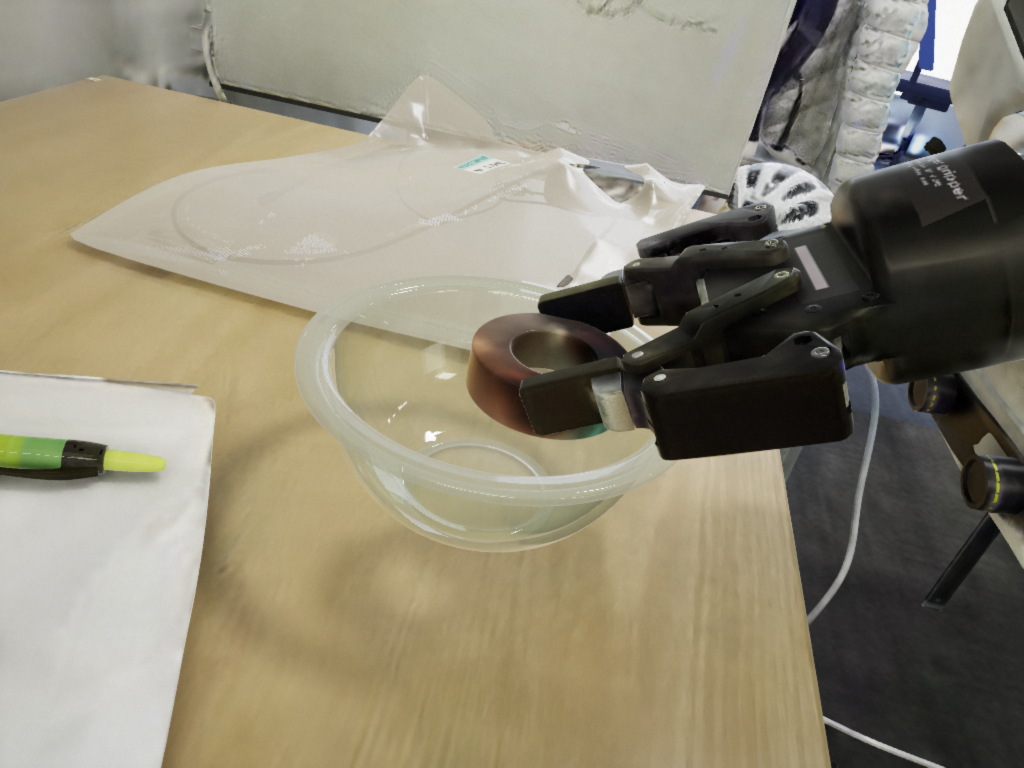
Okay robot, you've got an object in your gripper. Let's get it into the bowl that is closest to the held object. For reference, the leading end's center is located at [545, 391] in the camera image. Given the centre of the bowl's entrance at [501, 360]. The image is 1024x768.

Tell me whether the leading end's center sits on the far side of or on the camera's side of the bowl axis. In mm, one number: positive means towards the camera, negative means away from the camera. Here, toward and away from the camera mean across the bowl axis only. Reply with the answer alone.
+29.2
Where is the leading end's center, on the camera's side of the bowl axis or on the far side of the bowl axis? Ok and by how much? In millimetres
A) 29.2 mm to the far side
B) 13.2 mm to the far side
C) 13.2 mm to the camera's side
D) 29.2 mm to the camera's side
D
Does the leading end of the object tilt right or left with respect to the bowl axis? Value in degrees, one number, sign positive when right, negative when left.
+0.1
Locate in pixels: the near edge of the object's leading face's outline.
[538, 438]
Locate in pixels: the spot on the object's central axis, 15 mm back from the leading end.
[552, 360]
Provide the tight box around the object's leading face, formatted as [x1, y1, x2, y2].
[466, 349, 623, 441]
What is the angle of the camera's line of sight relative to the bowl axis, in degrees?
58.8 deg
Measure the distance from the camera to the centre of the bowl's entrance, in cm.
34.5 cm
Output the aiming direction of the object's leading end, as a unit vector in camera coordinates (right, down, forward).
[-0.16, 0.83, 0.54]
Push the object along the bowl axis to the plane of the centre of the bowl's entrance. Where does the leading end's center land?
[541, 405]
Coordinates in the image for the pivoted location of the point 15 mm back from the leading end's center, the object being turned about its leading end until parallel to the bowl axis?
[552, 360]
